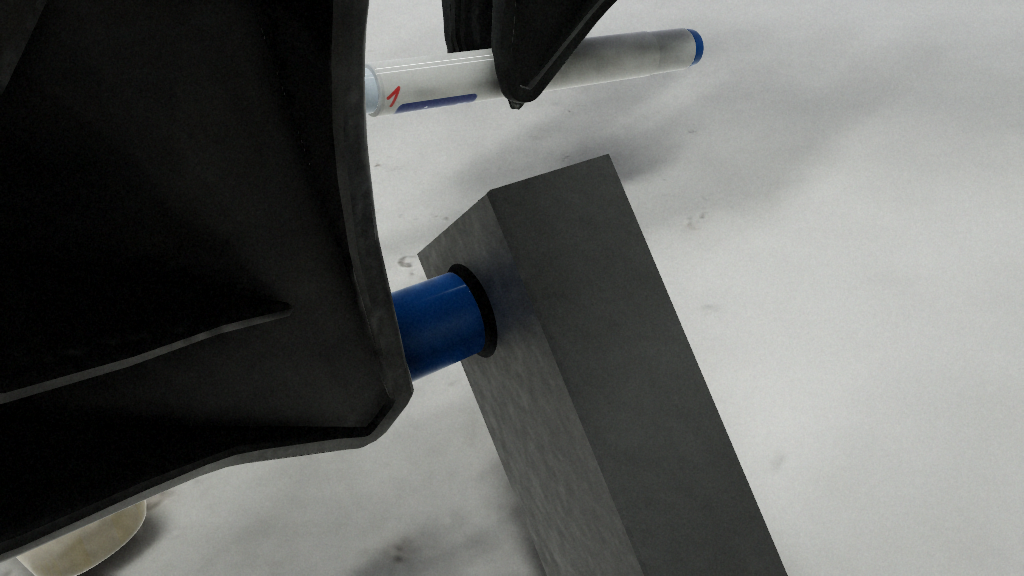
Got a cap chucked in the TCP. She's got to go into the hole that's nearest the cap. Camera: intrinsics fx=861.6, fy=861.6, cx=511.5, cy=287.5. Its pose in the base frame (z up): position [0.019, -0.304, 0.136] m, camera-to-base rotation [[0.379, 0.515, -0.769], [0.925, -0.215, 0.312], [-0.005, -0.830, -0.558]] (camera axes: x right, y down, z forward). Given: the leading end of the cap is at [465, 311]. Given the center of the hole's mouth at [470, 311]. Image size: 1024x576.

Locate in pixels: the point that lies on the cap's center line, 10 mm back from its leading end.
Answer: [410, 332]
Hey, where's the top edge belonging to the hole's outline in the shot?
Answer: [453, 264]
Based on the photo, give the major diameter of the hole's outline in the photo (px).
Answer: 99
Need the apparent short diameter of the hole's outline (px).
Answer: 41
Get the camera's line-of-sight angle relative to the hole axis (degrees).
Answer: 66
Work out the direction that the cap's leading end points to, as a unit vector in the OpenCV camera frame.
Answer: [0.86, -0.33, 0.39]
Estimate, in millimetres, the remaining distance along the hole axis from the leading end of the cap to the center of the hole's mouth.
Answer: 2.4 mm
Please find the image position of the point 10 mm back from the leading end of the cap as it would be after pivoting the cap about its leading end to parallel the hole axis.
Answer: [411, 332]
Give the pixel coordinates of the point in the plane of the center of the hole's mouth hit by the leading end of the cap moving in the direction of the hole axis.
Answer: [477, 307]
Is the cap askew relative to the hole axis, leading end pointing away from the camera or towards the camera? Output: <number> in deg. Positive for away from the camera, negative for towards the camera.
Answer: -4
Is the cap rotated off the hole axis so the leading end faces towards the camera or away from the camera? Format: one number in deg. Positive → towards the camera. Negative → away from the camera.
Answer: 4
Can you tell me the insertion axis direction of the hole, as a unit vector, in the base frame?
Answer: [-0.19, 0.98, 0.00]
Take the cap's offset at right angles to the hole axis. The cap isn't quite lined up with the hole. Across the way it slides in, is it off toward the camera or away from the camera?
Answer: toward
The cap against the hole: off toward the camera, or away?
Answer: toward the camera
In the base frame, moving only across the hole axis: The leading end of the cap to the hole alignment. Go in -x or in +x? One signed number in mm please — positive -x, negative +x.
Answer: 2.3
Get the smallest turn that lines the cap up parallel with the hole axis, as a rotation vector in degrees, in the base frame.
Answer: [-3, -1, 3]
